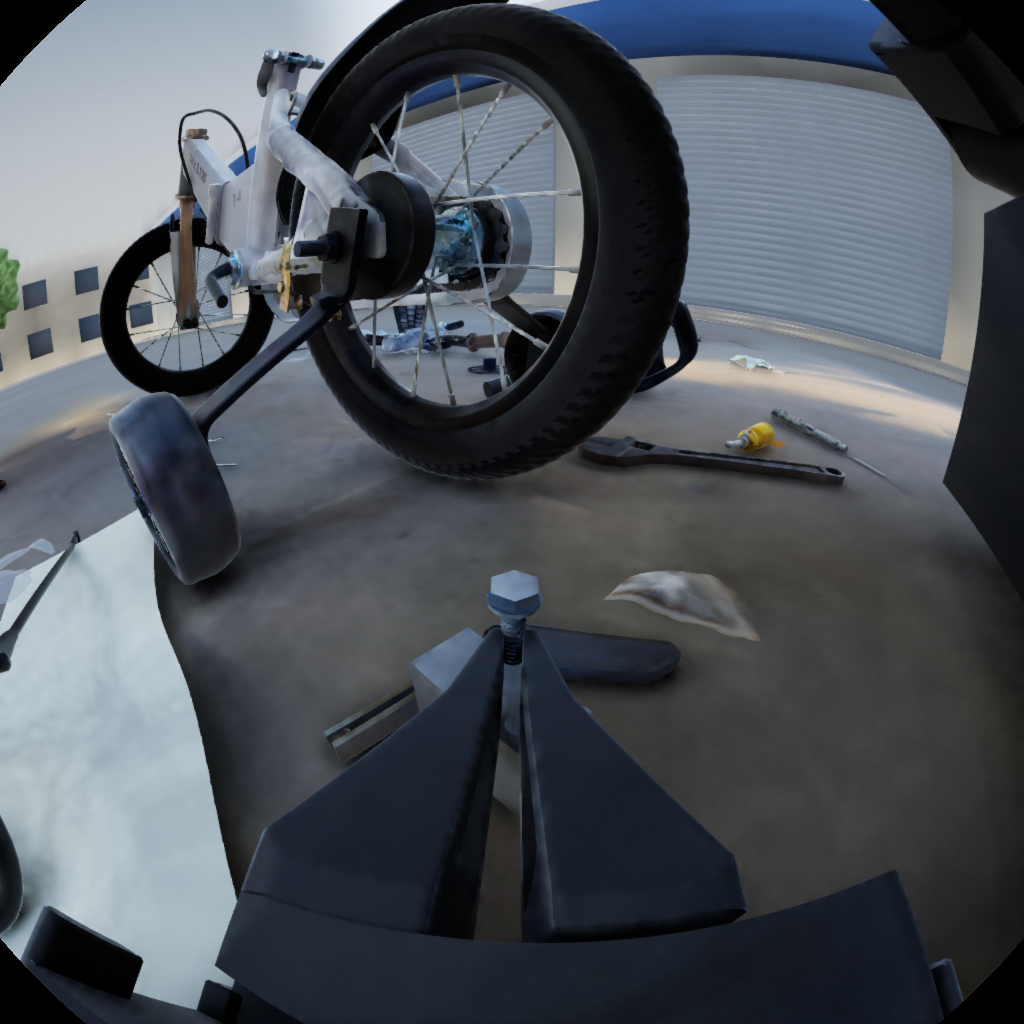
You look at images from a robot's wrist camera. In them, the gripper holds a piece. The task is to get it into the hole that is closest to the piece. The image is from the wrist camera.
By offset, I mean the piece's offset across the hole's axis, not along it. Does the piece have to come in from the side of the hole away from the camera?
Yes

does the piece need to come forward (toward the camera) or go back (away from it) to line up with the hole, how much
forward, 8.1 mm

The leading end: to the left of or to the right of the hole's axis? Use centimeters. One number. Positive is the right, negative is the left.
-0.16

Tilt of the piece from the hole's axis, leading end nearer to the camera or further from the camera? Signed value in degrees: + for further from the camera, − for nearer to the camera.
-1

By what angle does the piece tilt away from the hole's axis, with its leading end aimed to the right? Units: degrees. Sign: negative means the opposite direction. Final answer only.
-1

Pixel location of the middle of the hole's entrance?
(518, 724)

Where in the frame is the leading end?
(512, 657)

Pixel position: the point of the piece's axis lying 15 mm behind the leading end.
(513, 609)

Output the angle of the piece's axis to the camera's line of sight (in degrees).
45°

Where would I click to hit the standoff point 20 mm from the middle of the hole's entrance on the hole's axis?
(519, 672)

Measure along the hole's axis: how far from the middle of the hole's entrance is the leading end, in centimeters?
1.66 cm

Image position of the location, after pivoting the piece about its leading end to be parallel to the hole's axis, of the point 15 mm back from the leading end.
(513, 609)

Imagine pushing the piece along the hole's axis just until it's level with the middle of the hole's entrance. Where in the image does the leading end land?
(512, 700)

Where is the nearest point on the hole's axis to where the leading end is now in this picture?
(519, 682)
